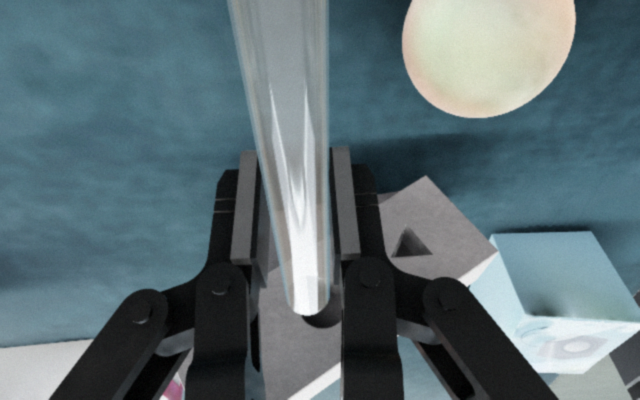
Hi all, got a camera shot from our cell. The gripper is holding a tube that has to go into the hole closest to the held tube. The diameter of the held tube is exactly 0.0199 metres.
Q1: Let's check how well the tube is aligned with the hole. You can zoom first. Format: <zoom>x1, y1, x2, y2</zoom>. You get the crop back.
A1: <zoom>240, 190, 410, 360</zoom>
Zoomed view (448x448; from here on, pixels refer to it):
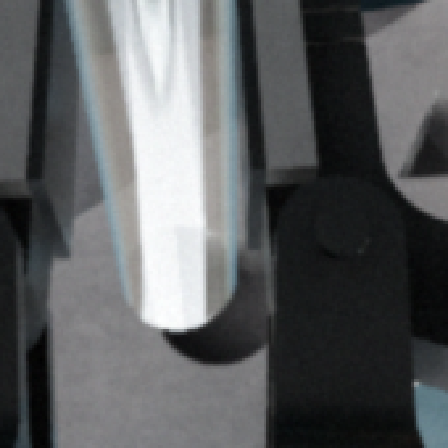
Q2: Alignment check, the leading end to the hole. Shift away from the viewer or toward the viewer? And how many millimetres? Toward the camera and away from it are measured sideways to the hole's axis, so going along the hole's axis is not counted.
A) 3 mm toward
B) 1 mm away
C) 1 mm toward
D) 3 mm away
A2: A
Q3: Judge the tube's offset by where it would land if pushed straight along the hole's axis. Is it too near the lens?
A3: No
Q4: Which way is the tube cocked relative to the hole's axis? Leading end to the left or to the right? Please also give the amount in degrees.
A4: 4° left
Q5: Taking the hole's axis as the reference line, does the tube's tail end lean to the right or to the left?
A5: Right
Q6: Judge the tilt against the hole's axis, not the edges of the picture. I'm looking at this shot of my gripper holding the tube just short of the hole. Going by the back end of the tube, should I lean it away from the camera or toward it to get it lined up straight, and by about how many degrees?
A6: Toward the camera, 7°
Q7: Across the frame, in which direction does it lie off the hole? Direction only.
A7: left
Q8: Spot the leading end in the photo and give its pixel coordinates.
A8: (179, 275)
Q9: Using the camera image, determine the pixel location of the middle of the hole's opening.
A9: (218, 296)
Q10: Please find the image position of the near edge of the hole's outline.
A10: (235, 362)
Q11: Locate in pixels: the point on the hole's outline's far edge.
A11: (202, 233)
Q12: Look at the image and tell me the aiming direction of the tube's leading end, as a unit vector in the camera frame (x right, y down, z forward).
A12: [0.02, 0.61, 0.79]
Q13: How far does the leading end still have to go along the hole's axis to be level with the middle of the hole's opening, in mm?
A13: 8 mm
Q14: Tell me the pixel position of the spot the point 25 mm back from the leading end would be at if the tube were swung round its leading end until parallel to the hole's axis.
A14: (164, 226)
